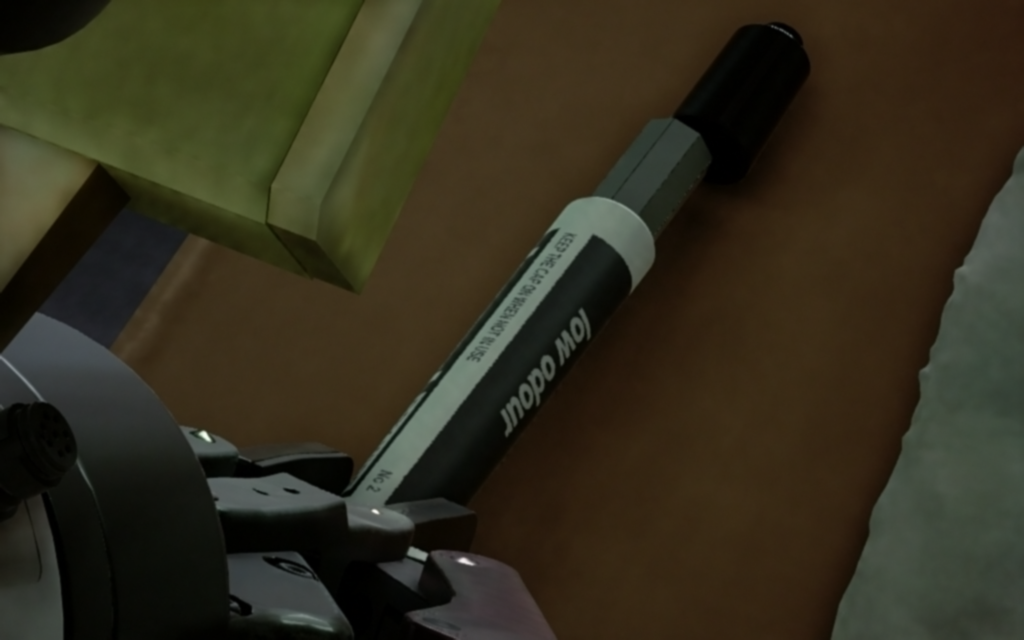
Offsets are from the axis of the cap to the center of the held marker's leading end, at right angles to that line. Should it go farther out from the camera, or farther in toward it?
Farther out from the camera, 1.6 mm.
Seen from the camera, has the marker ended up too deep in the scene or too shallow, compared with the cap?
Too shallow
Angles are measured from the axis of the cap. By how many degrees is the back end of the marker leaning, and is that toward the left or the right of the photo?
2°, toward the left.
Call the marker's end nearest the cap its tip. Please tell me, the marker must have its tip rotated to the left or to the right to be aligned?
To the left.
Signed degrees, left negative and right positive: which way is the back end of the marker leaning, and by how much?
-2°
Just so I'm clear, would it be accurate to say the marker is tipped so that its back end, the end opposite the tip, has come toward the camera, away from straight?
Yes
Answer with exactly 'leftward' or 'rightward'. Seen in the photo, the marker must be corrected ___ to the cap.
rightward
